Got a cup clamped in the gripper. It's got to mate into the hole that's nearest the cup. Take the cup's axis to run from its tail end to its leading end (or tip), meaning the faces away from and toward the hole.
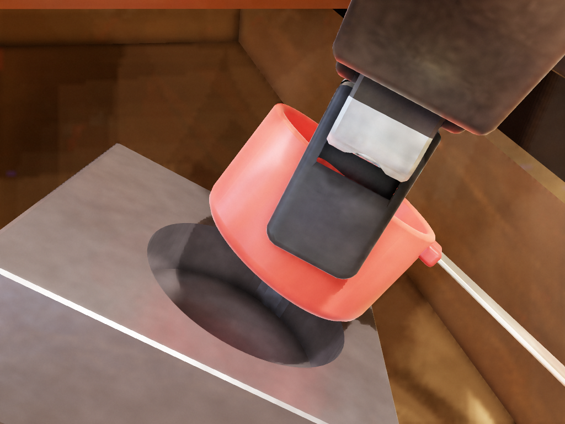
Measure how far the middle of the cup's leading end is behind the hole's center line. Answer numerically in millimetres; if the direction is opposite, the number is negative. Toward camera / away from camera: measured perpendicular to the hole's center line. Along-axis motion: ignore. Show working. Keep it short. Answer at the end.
Leading end at (281, 255), hole at (250, 286)
Gap along the axis ≈ 9.2 mm
Pushed straight in, it lands at (265, 282)
Its miss has a component of 12.2 px away from the viewer
Scale that way ≈ 1.65 px/mm
Offset = 12.2 / 1.65 = 7.4 mm
Answer: 7.4
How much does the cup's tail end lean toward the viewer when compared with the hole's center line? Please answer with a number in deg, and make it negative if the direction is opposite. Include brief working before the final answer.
Leading end at (281, 255)
10 mm back along its center line: (305, 228)
If it were straight, that would be at (300, 225)
The difference has a component of 0.7 px away from the viewer
At about 1.22 px/mm, that's 0.7 / 1.22 = 0.6 mm
Its tail end leans asin(0.6 / 10) = 3° that way, so its leading end points toward the viewer
Answer: -3
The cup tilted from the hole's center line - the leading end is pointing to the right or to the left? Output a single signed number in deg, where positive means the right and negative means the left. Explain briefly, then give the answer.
Leading end at (281, 255)
10 mm back along its center line: (305, 228)
If it were straight, that would be at (300, 225)
The difference has a component of 6.1 px to the right
At about 3.78 px/mm, that's 6.1 / 3.78 = 1.6 mm
Its tail end leans asin(1.6 / 10) = 9° that way, so its leading end points to the left
Answer: -9
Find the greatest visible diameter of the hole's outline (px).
221 px
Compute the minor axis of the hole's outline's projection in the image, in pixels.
102 px
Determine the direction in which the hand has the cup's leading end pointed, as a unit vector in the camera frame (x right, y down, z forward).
[-0.62, 0.74, 0.26]
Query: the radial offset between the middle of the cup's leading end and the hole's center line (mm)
7.9 mm
